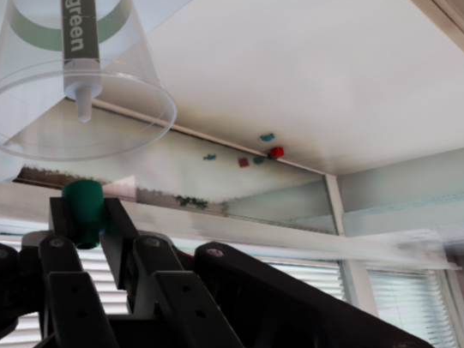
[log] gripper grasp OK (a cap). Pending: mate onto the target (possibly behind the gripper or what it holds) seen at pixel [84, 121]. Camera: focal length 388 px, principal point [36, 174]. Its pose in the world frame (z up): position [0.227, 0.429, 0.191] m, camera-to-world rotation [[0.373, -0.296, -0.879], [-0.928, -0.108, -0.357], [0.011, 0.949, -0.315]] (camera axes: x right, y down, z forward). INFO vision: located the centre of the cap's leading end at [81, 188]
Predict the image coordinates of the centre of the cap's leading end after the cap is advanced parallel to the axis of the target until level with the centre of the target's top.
[78, 128]
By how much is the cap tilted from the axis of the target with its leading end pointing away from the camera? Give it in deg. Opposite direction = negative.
12.6
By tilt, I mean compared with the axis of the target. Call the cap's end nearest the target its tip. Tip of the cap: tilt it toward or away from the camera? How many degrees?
Toward, 12.6°
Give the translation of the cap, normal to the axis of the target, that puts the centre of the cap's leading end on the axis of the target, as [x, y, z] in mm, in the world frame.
[7.5, 0.8, 0.0]
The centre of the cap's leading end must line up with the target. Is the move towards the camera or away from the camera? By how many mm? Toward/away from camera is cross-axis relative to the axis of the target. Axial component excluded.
7.0 mm towards
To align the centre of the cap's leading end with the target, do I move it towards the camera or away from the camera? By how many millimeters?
7.0 mm towards
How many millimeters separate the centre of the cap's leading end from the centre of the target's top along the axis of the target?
29.7 mm
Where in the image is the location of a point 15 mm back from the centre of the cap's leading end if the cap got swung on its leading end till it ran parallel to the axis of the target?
[83, 221]
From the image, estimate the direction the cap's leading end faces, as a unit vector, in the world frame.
[-0.21, -0.07, -0.98]
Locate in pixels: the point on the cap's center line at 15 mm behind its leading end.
[84, 218]
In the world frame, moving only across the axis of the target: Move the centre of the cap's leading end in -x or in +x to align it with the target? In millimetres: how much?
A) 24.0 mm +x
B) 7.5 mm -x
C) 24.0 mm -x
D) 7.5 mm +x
D
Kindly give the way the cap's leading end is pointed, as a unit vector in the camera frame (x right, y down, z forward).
[-0.02, -0.86, 0.52]
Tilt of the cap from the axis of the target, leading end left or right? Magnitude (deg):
2.2° left
